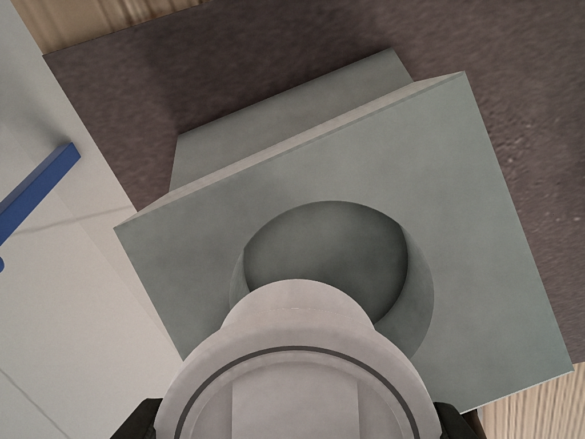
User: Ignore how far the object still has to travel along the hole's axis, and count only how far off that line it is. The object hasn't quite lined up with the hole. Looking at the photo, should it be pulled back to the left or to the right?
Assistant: It should be pulled back to the right.
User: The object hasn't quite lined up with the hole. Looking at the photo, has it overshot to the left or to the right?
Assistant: It has overshot to the left.
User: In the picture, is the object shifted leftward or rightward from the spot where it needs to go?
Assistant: It's shifted leftward.
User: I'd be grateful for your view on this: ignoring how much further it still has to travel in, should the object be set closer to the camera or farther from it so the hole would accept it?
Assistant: closer
